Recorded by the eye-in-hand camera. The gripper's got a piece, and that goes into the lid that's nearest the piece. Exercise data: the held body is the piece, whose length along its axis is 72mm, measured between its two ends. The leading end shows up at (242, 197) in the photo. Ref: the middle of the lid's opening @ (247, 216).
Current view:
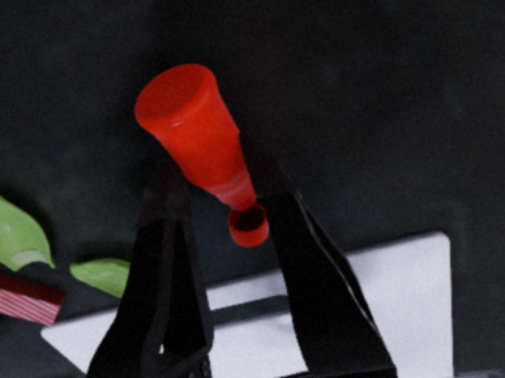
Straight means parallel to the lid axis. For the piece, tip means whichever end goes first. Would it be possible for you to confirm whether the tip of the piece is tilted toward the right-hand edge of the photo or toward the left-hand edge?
It is tilted toward the right-hand edge.
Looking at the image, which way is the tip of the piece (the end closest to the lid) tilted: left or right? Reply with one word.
right
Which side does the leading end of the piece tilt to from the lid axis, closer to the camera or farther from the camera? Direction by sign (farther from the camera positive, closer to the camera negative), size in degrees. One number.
9
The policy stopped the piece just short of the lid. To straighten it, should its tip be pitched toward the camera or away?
Its tip should be pitched toward the camera.
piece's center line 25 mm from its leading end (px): (222, 168)
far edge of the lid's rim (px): (244, 204)
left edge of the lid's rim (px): (230, 220)
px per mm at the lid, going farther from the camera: 1.5
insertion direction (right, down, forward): [0.15, 0.78, 0.60]
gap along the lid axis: 13 mm
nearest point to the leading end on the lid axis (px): (243, 199)
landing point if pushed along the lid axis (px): (245, 214)
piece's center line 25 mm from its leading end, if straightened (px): (235, 158)
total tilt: 17 degrees
